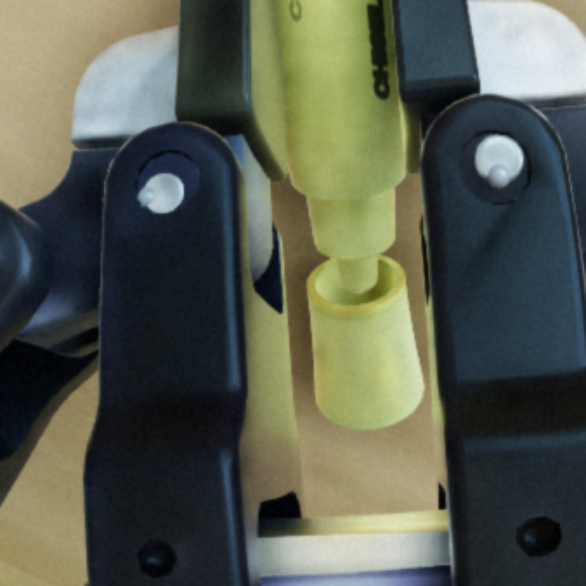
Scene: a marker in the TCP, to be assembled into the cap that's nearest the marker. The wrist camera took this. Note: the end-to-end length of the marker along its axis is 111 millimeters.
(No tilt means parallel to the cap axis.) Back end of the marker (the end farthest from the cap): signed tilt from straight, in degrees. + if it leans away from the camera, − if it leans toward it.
4°
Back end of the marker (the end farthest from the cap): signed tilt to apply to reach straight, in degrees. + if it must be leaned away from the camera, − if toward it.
-4°
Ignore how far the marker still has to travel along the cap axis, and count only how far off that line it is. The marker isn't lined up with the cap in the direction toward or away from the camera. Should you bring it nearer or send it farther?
Farther
